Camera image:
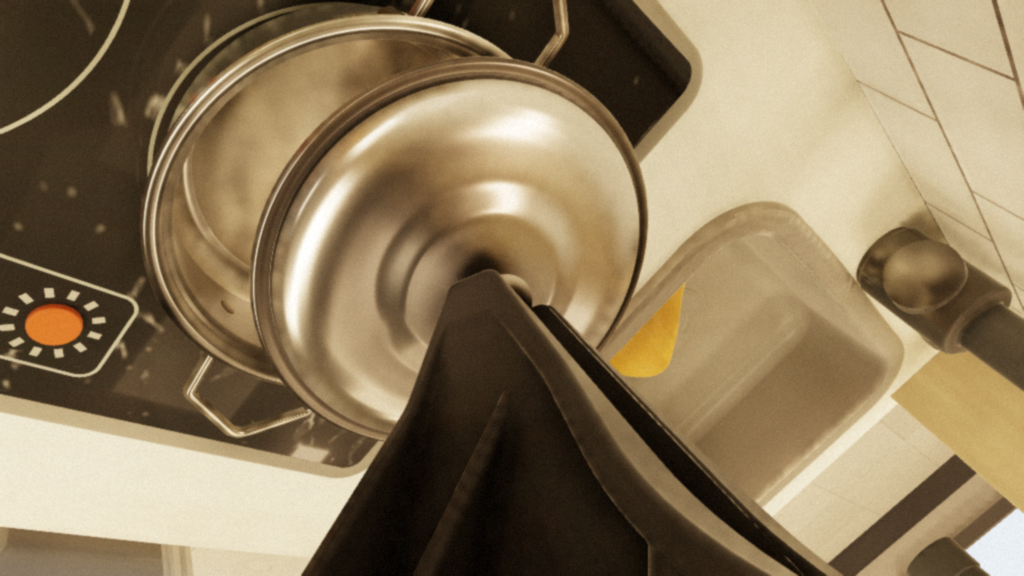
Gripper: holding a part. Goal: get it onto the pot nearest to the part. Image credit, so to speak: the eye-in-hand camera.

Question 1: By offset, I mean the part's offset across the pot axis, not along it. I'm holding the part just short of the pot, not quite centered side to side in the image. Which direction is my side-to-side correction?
Leftward.
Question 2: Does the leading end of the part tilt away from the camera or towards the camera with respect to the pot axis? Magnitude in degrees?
away, 10 degrees
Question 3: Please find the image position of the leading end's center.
(468, 270)
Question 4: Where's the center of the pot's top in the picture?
(379, 232)
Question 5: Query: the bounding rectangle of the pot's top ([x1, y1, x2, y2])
[140, 17, 566, 390]
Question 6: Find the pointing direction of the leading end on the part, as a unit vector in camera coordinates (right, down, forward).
[-0.41, -0.44, 0.80]
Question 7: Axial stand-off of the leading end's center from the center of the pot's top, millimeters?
22.0 mm
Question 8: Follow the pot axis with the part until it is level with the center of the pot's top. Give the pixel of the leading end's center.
(434, 218)
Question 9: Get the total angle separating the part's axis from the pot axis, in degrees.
10 degrees
